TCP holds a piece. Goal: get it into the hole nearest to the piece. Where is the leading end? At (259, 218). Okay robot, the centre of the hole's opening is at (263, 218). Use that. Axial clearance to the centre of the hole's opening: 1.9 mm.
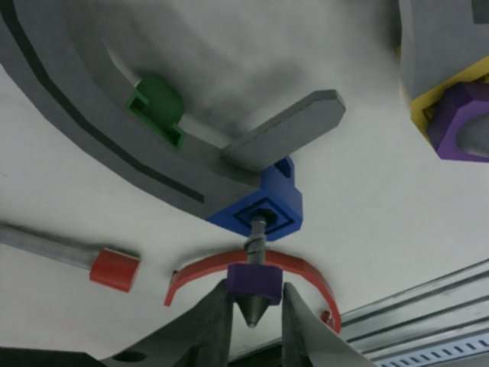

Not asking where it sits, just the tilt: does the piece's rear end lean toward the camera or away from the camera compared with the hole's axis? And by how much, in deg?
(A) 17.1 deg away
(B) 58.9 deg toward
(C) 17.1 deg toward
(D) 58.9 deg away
A

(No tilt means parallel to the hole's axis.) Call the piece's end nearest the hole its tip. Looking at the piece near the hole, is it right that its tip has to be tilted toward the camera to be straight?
No

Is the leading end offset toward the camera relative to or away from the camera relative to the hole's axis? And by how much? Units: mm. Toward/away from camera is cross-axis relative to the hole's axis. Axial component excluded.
toward, 2 mm

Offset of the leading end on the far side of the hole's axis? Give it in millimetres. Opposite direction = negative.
-2

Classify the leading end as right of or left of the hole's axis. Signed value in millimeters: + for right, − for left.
-2

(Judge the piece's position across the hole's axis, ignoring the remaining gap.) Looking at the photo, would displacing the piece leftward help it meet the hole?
No
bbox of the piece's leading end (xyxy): [251, 215, 266, 220]
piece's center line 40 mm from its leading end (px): (252, 315)
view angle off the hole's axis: 49.7 deg
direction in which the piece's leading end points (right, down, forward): [0.08, -0.87, 0.48]
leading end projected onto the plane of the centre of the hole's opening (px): (259, 214)
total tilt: 17.1 deg
